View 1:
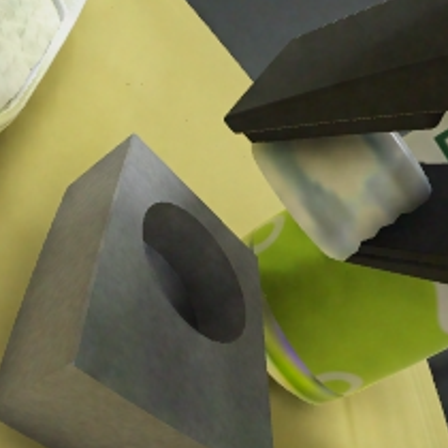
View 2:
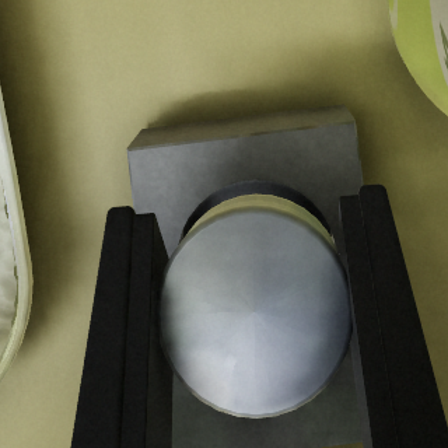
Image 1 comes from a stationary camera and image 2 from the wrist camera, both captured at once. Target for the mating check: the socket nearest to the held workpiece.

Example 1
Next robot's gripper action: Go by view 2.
Tilt the held workpiece's back end 9° away from the camera, pivoting on its leading end. Shift the held workpiece 4.0 mm away from the camera. Then push it straight in.
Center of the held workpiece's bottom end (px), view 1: (293, 202)
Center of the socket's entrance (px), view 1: (198, 270)
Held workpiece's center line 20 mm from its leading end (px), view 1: (378, 139)
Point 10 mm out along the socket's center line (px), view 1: (237, 246)
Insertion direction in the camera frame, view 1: [-0.81, 0.49, 0.32]
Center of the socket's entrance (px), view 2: (256, 261)
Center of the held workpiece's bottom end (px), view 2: (258, 281)
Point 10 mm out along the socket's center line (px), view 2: (256, 278)
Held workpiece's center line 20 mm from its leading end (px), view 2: (254, 308)
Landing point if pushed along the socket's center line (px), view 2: (258, 240)
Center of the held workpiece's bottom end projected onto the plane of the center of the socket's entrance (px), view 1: (201, 259)
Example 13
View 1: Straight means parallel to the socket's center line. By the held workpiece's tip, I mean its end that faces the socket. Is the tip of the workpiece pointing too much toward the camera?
Yes
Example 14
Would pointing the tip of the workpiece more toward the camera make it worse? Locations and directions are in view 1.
Yes
